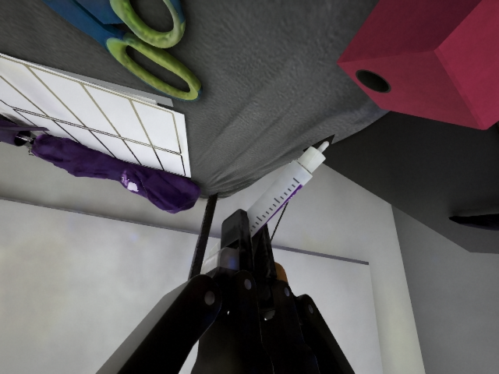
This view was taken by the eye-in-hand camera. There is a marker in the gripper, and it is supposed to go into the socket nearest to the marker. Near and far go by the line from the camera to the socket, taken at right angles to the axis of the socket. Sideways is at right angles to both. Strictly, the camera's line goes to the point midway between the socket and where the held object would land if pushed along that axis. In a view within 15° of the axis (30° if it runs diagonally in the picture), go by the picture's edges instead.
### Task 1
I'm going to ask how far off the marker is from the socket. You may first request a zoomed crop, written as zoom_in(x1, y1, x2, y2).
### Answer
zoom_in(250, 50, 430, 230)
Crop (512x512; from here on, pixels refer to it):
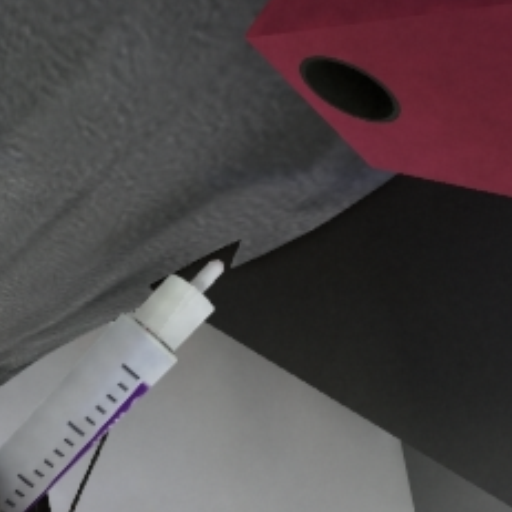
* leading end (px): (220, 261)
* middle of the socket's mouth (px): (347, 90)
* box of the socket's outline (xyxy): [304, 60, 393, 118]
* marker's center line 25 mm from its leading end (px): (131, 355)
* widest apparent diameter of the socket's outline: 98 px
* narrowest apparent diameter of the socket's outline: 41 px
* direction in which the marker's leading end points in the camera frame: [0.64, -0.73, -0.25]
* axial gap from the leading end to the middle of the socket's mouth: 32 mm
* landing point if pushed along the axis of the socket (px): (361, 98)
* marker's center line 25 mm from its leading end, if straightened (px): (138, 357)

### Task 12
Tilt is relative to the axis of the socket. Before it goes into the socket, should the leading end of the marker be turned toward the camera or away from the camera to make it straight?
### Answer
toward

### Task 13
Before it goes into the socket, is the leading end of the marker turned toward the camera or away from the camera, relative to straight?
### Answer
away
